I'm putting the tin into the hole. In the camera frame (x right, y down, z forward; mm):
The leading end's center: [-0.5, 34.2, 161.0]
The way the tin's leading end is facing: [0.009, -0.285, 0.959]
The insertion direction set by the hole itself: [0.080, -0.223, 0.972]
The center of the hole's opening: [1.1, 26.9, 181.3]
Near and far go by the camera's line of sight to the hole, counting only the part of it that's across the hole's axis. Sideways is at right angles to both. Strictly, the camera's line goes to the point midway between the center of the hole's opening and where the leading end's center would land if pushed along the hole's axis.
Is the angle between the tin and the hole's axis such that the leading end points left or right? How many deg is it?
5° left
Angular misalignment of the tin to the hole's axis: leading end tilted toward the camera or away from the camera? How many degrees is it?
3° toward
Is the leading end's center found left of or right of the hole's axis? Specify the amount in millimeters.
1 mm right
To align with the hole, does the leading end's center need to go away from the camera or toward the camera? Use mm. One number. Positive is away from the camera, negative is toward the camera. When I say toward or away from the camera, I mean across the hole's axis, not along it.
-3
